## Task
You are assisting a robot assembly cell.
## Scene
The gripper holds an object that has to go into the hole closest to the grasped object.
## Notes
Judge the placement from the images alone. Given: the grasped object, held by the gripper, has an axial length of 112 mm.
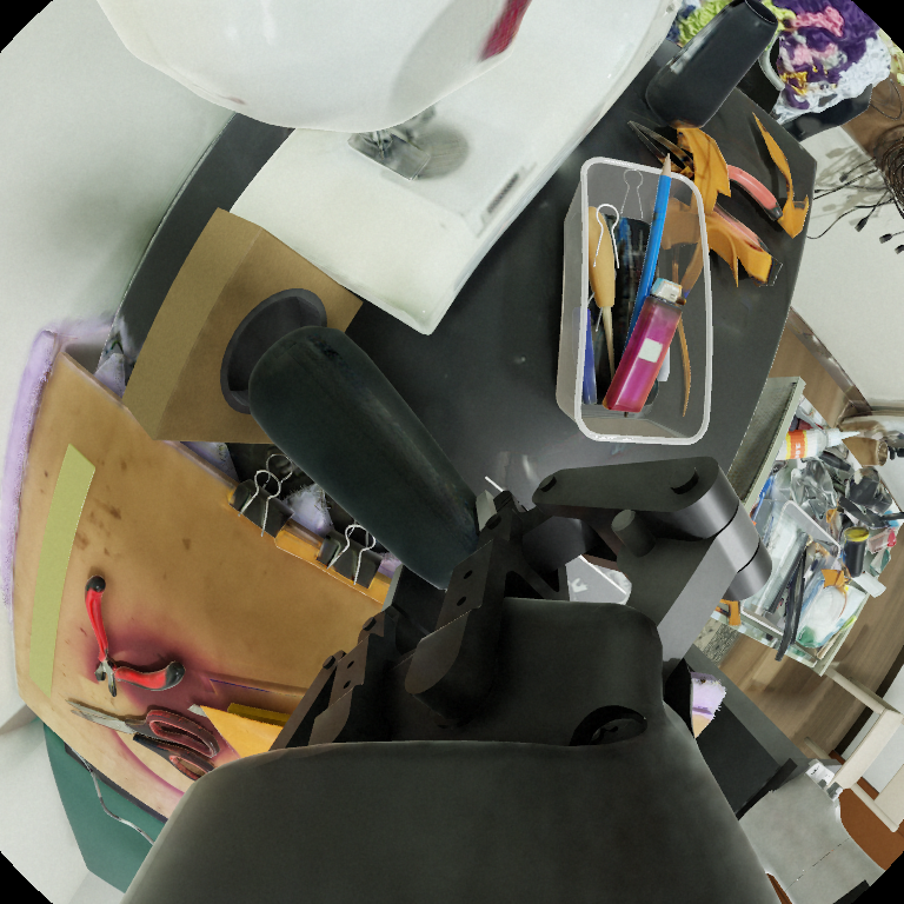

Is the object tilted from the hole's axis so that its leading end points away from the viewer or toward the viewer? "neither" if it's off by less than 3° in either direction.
toward
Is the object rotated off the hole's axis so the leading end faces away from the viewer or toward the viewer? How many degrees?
9° toward
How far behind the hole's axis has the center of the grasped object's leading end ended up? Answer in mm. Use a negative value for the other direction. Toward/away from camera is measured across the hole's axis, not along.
0
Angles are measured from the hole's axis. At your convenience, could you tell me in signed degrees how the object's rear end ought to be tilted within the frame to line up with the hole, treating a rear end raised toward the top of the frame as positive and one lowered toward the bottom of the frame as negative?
+11°
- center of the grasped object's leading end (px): (286, 361)
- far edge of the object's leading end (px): (304, 373)
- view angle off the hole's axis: 52°
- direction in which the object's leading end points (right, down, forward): [-0.69, -0.72, 0.05]
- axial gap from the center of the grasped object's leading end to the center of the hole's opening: 7 mm
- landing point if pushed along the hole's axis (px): (276, 354)
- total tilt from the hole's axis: 14°
